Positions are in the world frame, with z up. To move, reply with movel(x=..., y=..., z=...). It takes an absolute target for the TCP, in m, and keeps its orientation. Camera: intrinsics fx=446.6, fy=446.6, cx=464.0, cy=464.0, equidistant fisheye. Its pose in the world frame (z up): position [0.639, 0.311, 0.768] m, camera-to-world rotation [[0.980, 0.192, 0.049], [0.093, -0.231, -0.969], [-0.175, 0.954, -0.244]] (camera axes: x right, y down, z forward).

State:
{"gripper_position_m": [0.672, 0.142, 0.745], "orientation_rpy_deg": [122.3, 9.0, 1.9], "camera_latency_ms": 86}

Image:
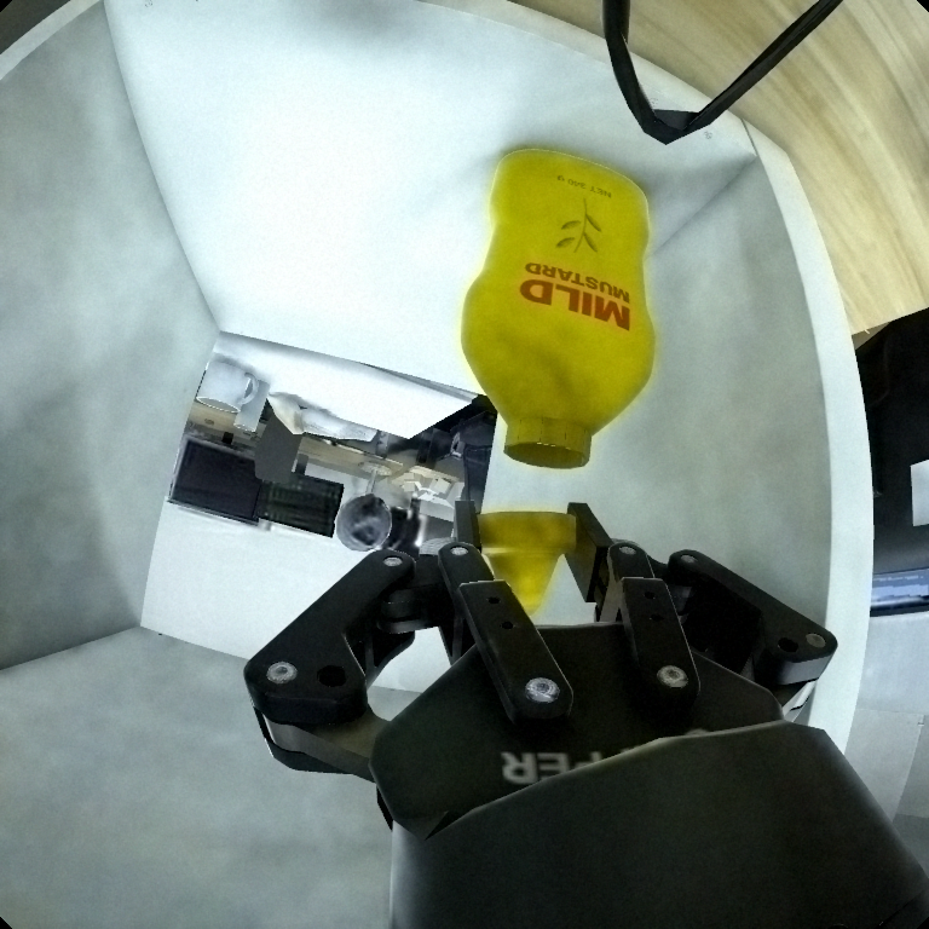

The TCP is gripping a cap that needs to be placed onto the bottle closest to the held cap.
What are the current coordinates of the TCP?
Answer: [0.672, 0.142, 0.745]
